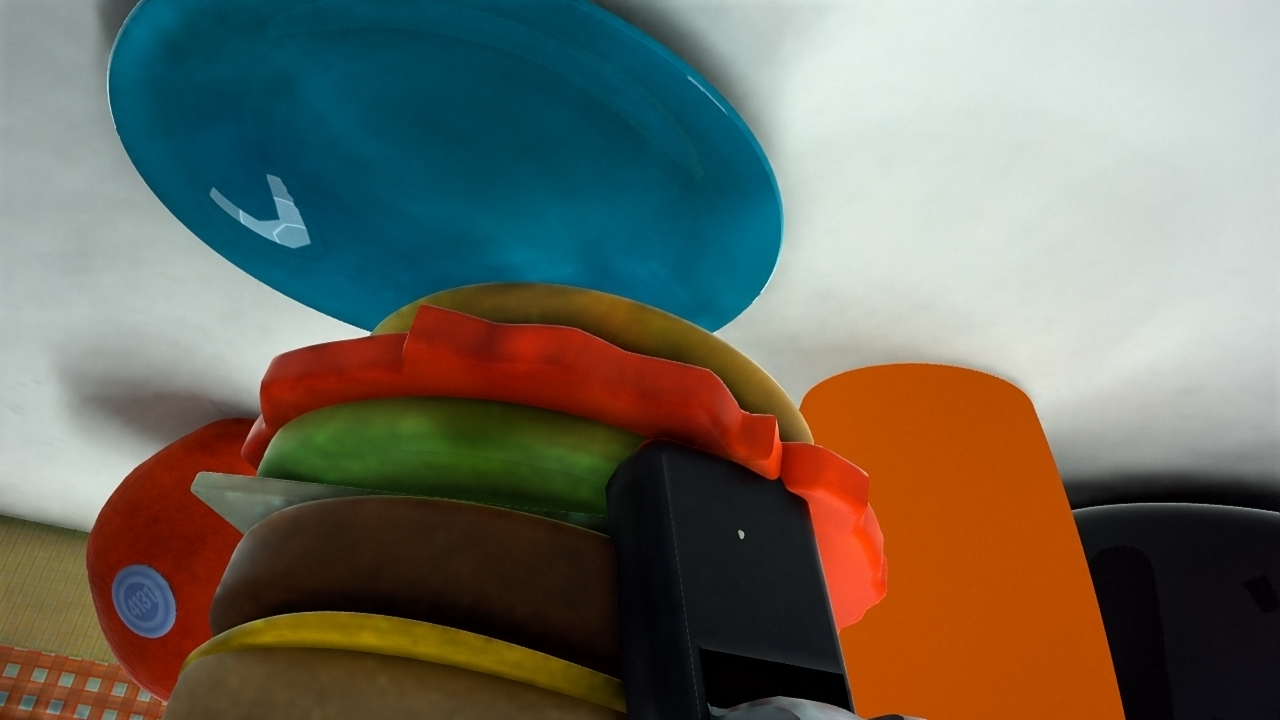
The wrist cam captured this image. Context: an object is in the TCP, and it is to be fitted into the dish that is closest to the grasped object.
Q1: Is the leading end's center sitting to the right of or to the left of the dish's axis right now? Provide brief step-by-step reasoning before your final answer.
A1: Leading end at (589, 421), dish at (457, 218)
Gap along the axis ≈ 30.8 mm
Pushed straight in, it lands at (620, 231)
Its miss has a component of 162.1 px to the right
Scale that way ≈ 6.7 px/mm
Offset = 162.1 / 6.7 = 24.2 mm
Answer: Right

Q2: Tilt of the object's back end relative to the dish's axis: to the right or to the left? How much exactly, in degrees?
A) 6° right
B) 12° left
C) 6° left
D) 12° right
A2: C

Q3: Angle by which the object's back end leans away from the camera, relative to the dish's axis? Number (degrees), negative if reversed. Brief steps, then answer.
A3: If it were straight, the object would be seen about 68° from end-on
It's seen about 59° from end-on
Its back end leans 68 - 59 = 9° nearer to the camera, so its leading end points further from the camera
Answer: -9

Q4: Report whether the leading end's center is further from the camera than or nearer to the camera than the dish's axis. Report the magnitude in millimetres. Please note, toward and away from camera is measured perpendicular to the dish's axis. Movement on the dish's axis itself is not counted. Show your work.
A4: Leading end at (589, 421), dish at (457, 218)
Gap along the axis ≈ 30.8 mm
Pushed straight in, it lands at (620, 231)
Its miss has a component of 22.7 px nearer to the camera
Scale that way ≈ 3.61 px/mm
Offset = 22.7 / 3.61 = 6.3 mm
Answer: 6.3 mm nearer

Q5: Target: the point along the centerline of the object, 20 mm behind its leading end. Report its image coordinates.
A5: (553, 555)

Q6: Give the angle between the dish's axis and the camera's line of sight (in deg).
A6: 58

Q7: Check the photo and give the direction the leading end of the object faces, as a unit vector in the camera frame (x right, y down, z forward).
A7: [0.19, -0.79, 0.58]
